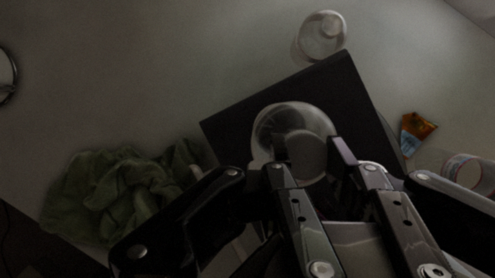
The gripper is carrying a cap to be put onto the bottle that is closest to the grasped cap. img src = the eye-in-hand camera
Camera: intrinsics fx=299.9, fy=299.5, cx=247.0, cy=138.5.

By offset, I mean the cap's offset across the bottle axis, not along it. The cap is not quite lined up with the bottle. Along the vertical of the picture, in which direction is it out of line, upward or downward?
Upward
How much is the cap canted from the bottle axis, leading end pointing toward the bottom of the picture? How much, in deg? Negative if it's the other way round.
0
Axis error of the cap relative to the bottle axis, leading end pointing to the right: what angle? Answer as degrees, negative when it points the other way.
-1
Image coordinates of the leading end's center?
(301, 153)
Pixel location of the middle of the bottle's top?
(300, 151)
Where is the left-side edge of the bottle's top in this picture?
(277, 151)
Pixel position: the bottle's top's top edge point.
(301, 129)
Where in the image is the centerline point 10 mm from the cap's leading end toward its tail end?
(303, 156)
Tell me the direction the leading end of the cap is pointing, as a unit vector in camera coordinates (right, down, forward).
[0.02, -0.11, 0.99]
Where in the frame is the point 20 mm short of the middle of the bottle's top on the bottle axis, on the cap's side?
(305, 157)
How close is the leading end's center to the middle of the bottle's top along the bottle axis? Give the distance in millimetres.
Can't tell exactly when looking along the axis: probably 8 to 28 mm. A look from the side would settle it.
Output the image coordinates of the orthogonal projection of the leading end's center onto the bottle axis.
(304, 155)
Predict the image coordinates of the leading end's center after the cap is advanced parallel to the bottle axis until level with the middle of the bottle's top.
(298, 149)
